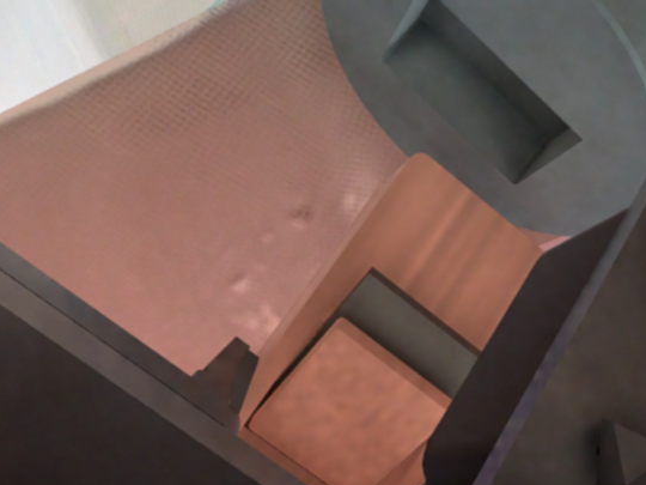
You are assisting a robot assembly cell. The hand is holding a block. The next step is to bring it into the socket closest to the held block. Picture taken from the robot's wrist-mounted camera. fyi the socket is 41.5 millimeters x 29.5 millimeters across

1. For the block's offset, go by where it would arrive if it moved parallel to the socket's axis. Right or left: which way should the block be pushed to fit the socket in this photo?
It should be pushed to the left.
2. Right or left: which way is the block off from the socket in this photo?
It's off to the right.
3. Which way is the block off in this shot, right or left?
It's off to the right.
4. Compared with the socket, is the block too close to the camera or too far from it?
Too far
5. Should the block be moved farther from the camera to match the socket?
No
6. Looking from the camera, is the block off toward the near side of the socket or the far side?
Far side
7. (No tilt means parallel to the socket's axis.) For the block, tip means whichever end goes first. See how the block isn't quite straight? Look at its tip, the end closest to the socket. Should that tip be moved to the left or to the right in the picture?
Right
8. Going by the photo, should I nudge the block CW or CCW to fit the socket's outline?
Nudge it 2° CCW.
